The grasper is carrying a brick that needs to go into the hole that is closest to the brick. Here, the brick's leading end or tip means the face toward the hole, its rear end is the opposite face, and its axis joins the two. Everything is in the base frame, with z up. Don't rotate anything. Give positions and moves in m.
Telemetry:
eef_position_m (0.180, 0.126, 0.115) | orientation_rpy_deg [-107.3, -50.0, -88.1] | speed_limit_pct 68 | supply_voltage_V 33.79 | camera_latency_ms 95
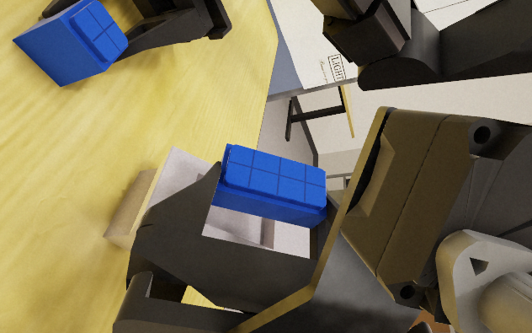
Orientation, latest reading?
[-107.3, -50.0, -88.1]
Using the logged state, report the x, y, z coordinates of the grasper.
(0.180, 0.126, 0.115)
